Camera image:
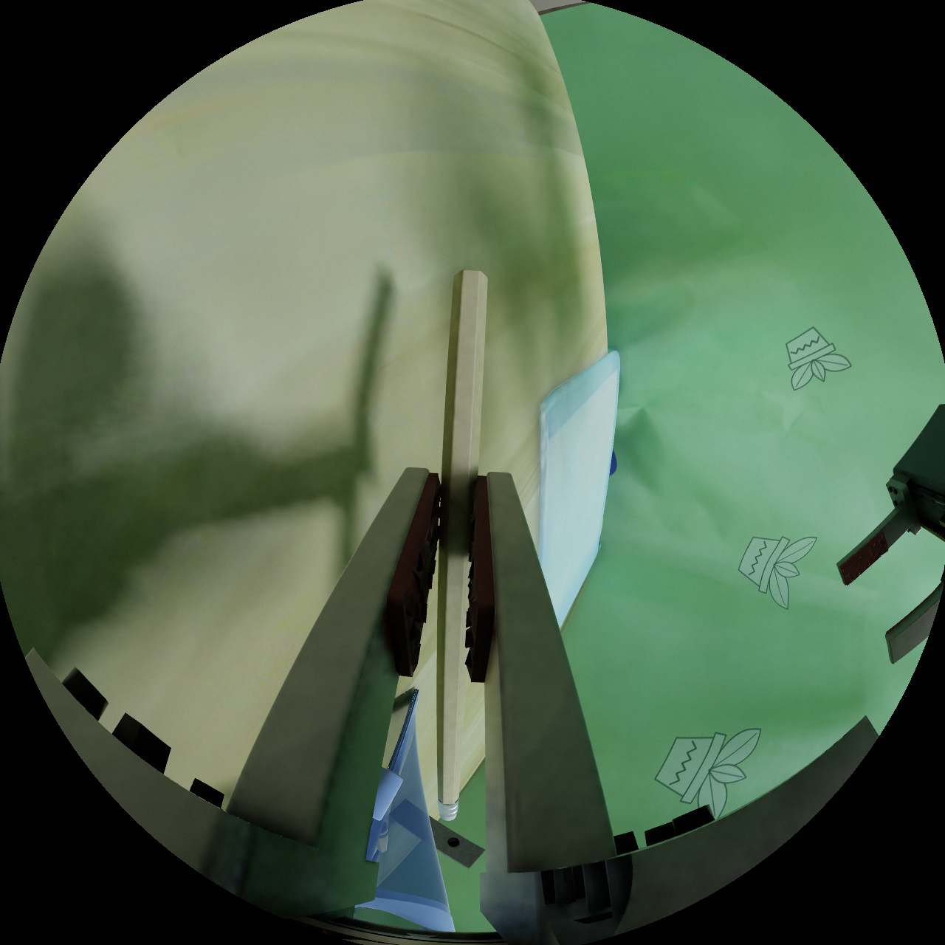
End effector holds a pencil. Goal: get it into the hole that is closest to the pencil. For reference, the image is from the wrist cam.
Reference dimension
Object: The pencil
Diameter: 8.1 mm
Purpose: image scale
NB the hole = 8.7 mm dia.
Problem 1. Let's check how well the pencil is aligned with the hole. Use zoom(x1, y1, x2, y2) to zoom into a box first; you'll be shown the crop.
zoom(410, 780, 510, 880)
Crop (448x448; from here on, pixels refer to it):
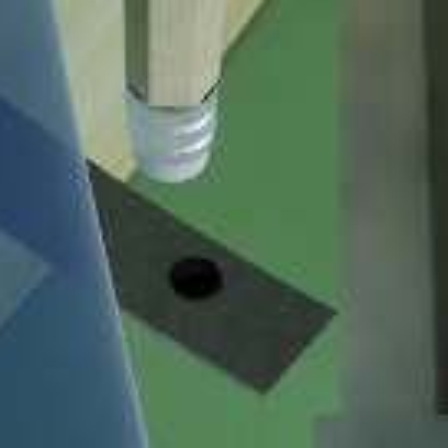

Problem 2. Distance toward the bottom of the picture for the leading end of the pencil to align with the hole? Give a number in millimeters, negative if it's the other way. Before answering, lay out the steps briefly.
Leading end at (170, 156), hole at (195, 277)
Gap along the axis ≈ 139.0 mm
Pushed straight in, it lands at (192, 281)
Its miss has a component of 3.2 px toward the bottom of the picture
Scale that way ≈ 4.93 px/mm
Offset = 3.2 / 4.93 = 0.6 mm
Answer: -0.6

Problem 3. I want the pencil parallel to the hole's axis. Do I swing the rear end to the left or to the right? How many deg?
Left, 1 degree

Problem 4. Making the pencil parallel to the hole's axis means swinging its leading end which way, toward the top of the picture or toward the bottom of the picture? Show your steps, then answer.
Leading end at (170, 156)
30 mm back along its center line: (173, 13)
If it were straight, that would be at (160, 96)
The difference has a component of 85.9 px toward the top of the picture
At about 10.56 px/mm, that's 85.9 / 10.56 = 8.1 mm
Its rear end leans asin(8.1 / 30) = 16° that way, so its leading end points toward the bottom of the picture
Answer: Up

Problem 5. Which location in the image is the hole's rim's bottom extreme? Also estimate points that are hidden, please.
(194, 299)

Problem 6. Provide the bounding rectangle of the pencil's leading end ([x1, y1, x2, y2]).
[132, 127, 208, 184]

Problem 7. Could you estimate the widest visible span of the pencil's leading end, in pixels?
76 px

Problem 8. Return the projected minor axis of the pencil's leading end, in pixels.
57 px

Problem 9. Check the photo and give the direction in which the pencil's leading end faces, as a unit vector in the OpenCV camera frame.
[-0.05, 0.99, 0.09]

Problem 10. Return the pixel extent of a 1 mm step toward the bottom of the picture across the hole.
4.9

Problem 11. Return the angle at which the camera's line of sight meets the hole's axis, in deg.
6 degrees

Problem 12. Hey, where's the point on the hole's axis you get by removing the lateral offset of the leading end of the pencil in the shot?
(174, 150)
